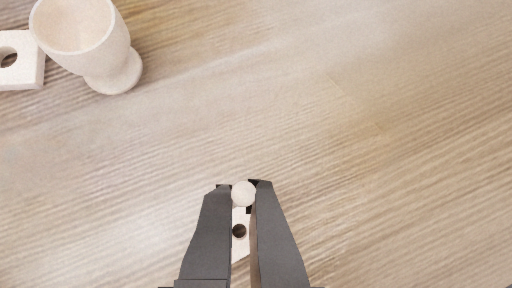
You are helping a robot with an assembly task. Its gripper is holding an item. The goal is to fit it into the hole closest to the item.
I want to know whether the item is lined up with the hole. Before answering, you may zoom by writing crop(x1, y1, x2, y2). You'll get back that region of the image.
crop(170, 130, 290, 250)
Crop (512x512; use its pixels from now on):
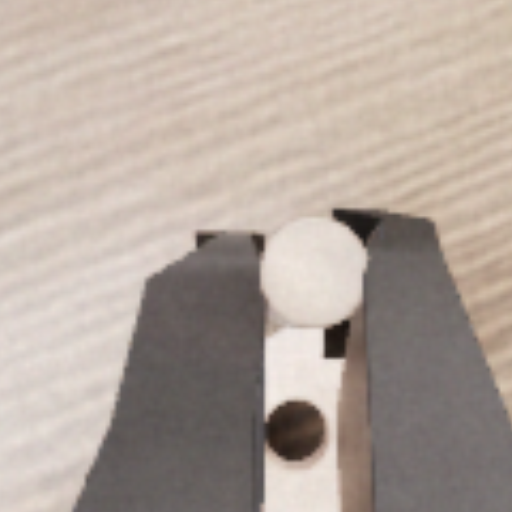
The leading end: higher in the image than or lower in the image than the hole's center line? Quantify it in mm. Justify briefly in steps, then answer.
Leading end at (295, 290), hole at (296, 434)
Gap along the axis ≈ 35.4 mm
Pushed straight in, it lands at (290, 304)
Its miss has a component of 130.0 px up in the image
Scale that way ≈ 7.0 px/mm
Offset = 130.0 / 7.0 = 18.6 mm
Answer: Higher, 18.6 mm
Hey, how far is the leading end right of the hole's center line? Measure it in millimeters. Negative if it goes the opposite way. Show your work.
Leading end at (295, 290), hole at (296, 434)
Gap along the axis ≈ 35.4 mm
Pushed straight in, it lands at (290, 304)
Its miss has a component of 7.5 px left
Scale that way ≈ 6.79 px/mm
Offset = 7.5 / 6.79 = 1.1 mm
Answer: -1.1
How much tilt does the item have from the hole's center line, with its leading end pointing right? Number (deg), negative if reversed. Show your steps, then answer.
Leading end at (295, 290)
30 mm back along its center line: (303, 277)
If it were straight, that would be at (301, 272)
The difference has a component of 2.4 px right
At about 10.35 px/mm, that's 2.4 / 10.35 = 0.2 mm
Its tail end leans asin(0.2 / 30) = 0° that way
Answer: 0
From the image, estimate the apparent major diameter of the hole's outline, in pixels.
72 px
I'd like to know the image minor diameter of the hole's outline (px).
68 px
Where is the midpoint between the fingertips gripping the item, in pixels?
(306, 298)
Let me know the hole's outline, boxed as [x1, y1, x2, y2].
[261, 398, 330, 470]
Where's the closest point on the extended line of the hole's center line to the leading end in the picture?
(302, 451)
